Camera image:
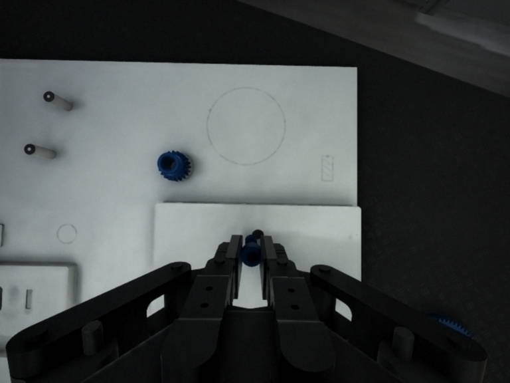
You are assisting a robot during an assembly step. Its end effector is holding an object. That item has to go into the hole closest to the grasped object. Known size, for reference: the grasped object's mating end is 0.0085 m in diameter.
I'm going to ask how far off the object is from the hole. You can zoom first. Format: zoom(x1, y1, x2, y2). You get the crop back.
zoom(190, 190, 290, 290)
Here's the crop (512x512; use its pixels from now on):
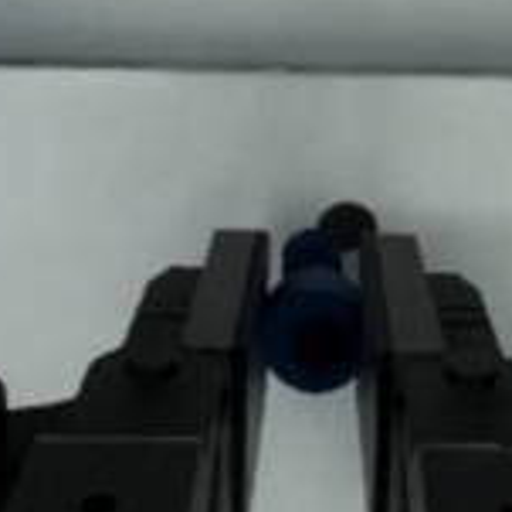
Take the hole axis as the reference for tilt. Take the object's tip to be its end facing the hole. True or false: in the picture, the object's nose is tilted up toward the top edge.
True
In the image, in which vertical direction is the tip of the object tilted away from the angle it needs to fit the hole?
Up
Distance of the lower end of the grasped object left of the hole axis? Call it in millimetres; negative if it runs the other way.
5.1
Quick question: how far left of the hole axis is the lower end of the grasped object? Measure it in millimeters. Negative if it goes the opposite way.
5.1
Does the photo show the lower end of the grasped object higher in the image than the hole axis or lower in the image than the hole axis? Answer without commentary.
lower
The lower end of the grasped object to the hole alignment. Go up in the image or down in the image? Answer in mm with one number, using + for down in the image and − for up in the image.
-2.6
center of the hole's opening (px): [347, 234]
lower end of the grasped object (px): [311, 256]
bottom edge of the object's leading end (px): [311, 284]
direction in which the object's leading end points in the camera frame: [-0.04, -0.15, 0.99]
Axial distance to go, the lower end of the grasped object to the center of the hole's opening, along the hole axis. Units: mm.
Can't tell exactly when looking along the axis: about 0 to 14 mm. A look from the side would settle it.
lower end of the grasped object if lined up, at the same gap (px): [347, 236]
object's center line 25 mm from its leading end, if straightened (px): [308, 288]
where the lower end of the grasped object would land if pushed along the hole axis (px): [311, 253]
